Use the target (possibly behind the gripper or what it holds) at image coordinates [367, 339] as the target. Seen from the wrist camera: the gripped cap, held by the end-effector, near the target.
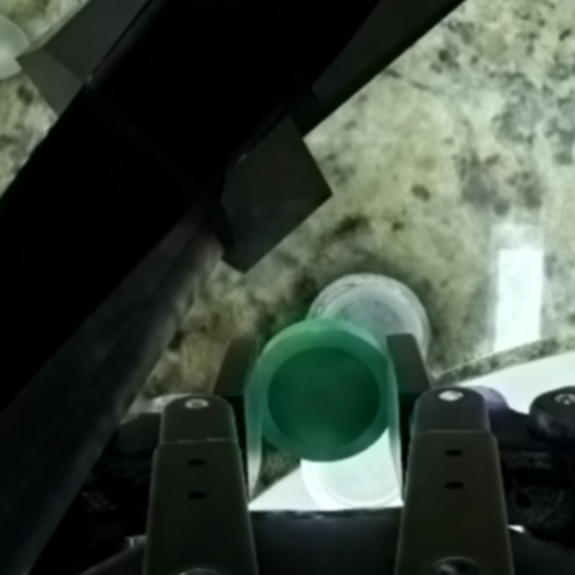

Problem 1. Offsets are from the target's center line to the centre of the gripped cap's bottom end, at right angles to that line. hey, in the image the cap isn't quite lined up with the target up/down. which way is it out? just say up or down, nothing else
down
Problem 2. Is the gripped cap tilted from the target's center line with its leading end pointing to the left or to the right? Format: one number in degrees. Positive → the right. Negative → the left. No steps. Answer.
-2
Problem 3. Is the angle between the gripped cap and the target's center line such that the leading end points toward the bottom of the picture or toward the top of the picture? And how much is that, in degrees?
11° up
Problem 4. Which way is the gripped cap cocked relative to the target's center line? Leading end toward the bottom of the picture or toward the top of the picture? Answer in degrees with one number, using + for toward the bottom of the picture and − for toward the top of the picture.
-11
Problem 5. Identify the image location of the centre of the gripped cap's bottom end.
(323, 384)
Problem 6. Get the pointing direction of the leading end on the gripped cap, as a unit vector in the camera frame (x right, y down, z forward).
[0.01, -0.02, 1.00]
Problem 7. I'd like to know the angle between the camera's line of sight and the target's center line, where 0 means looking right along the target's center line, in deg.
7
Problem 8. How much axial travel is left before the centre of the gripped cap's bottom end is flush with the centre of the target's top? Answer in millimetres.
Hard to tell when looking along the axis: about 6 to 27 mm. A look from the side would settle it.
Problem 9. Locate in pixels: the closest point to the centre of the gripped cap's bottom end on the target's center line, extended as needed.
(369, 346)
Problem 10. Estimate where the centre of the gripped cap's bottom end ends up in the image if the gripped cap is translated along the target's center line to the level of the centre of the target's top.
(324, 373)
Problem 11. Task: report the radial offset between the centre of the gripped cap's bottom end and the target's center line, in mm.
13
